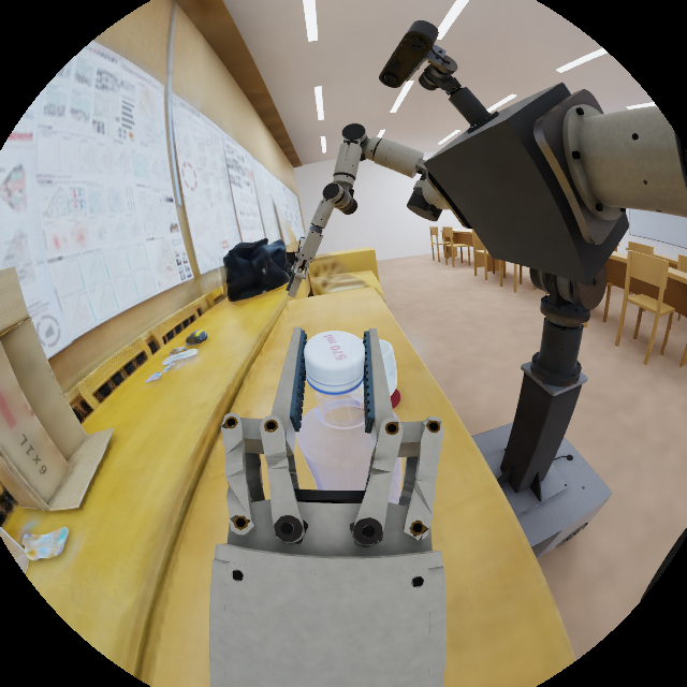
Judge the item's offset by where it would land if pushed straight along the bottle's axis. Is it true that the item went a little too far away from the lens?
Yes
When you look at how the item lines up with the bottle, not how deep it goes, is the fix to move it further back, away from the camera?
No
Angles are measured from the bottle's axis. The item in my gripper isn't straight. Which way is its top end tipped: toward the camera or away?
Toward the camera.
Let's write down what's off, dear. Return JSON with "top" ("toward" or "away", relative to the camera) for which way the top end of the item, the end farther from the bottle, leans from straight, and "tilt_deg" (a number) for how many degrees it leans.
{"top": "toward", "tilt_deg": 14}
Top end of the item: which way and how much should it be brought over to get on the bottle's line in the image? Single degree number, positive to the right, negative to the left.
-8°
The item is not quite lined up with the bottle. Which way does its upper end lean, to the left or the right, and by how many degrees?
To the right, 8°
